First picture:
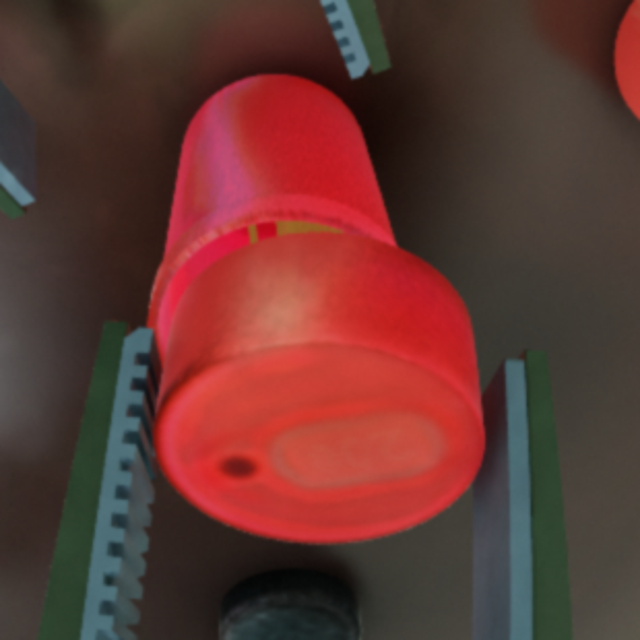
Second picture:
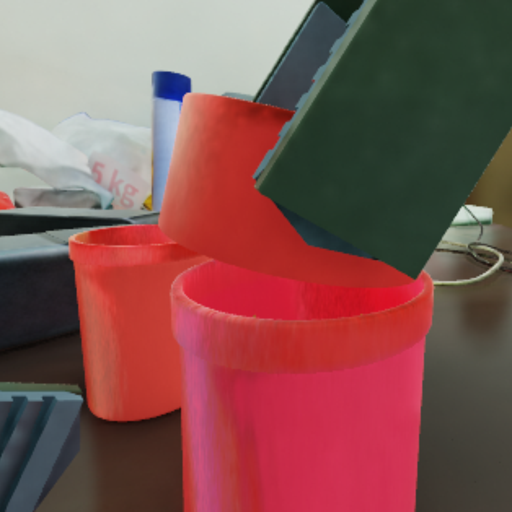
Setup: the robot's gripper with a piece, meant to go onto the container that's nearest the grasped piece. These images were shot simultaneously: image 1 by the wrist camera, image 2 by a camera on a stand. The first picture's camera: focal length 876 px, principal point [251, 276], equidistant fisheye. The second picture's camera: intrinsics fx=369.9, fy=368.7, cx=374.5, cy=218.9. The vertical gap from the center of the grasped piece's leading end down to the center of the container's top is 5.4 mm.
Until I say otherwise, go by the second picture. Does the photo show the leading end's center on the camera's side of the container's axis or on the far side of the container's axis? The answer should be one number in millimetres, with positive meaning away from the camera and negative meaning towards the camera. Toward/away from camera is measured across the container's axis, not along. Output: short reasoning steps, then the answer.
The second picture: leading end at [300, 240], container at [310, 273]
The first picture: leading end at [321, 352], container at [285, 335]
Let g be the gap along the axis, d the offset away from the second picture's camera, and s the offset to the right in the second picture
s ≈ -2.1 mm
In the second picture it looks 6.7 mm out along the axis: 0.96 g + 0.28 d = 6.7
In the first picture it looks 5.9 mm across the axis (right is positive): 0.93 d - 0.37 s = 5.9
Solving: g = 5.4 mm, d = 5.5 mm
Answer: +5.5
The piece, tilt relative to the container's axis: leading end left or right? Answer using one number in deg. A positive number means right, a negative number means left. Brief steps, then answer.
Leading end at [300, 240]
10 mm back along its center line: [310, 193]
If it were straight, that would be at [301, 192]
The difference has a component of 9.9 px right
At about 5.01 px/mm, that's 9.9 / 5.01 = 2.0 mm
Its rear end leans asin(2.0 / 10) = 12° that way, so its leading end points left
Answer: -12
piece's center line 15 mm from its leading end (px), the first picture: [319, 420]
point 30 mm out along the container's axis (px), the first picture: [292, 452]
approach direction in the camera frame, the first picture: [0.00, -0.51, 0.86]
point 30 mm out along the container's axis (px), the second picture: [313, 115]
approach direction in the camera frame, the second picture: [-0.04, 0.99, 0.13]
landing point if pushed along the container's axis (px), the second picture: [299, 266]
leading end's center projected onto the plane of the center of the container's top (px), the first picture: [319, 334]
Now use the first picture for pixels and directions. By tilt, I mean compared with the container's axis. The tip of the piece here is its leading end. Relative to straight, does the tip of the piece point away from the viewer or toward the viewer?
toward
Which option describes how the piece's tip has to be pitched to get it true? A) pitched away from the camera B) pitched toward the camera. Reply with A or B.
A
